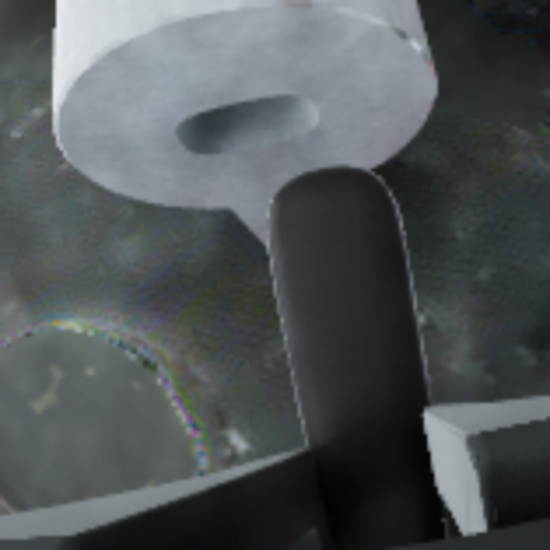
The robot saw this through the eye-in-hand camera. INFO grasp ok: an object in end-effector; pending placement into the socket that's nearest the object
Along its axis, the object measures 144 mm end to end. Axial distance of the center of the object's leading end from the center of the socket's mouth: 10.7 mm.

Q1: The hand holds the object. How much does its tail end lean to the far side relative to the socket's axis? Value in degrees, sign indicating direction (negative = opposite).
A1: 13

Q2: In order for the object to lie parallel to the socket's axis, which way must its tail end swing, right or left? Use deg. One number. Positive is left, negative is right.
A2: 0
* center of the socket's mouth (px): (248, 126)
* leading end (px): (324, 170)
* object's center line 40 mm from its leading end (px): (374, 451)
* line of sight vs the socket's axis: 60 deg
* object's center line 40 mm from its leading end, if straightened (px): (375, 450)
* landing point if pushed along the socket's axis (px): (312, 106)
